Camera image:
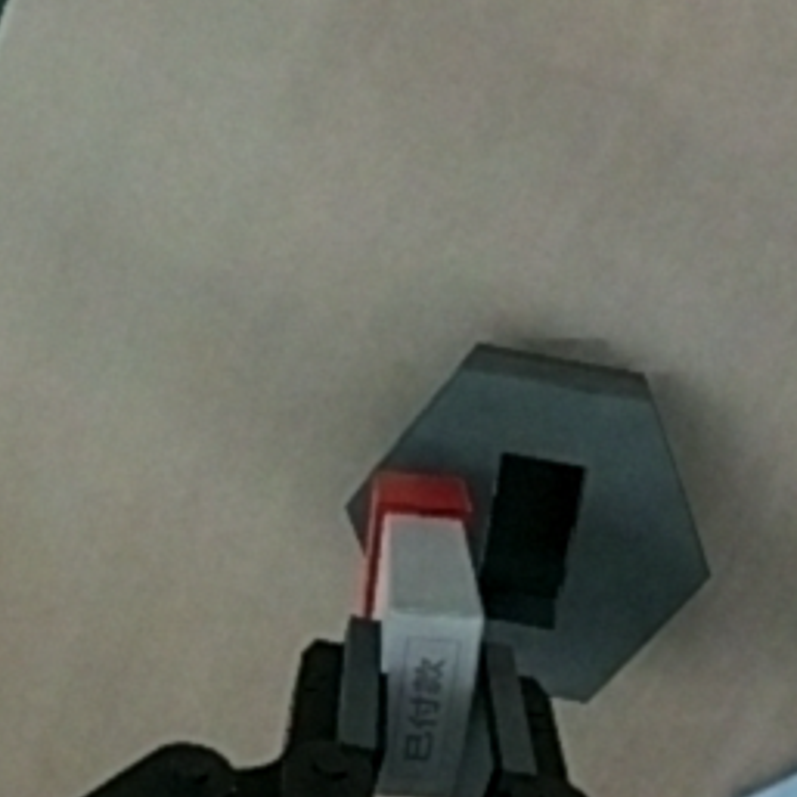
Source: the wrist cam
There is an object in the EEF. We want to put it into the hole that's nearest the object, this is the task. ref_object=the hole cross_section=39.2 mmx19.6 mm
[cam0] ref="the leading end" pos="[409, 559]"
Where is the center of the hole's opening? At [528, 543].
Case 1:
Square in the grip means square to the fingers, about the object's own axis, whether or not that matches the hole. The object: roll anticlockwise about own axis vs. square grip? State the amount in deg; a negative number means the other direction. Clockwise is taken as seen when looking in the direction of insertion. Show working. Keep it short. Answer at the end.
Across its leading end, its midline runs from [366, 555] to [452, 563]
Square in the fingers, that would run from [367, 550] to [451, 567]
So it's rolled about 6° anticlockwise
Answer: +6

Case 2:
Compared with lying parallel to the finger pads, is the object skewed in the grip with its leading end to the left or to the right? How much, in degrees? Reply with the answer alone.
1° right

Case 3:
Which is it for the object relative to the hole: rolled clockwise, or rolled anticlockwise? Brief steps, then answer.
Across its leading end, its midline runs from [366, 555] to [452, 563]
Matched to the hole, that would run from [366, 553] to [451, 564]
So it's rolled about 2° anticlockwise
Answer: anticlockwise

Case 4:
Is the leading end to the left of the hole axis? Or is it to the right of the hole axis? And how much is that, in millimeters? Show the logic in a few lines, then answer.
Leading end at [409, 559], hole at [528, 543]
Gap along the axis ≈ 12.9 mm
Pushed straight in, it lands at [418, 540]
Its miss has a component of 106.3 px to the left
Scale that way ≈ 4.48 px/mm
Offset = 106.3 / 4.48 = 23.7 mm
Answer: 23.7 mm left

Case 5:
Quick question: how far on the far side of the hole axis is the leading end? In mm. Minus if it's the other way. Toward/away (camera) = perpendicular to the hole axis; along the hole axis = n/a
+6.8

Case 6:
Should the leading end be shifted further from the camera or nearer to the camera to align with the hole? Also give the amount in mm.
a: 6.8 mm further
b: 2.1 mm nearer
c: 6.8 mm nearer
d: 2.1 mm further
c
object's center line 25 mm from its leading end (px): [413, 606]
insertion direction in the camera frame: [0.19, -0.23, 0.95]
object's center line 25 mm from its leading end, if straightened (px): [389, 601]
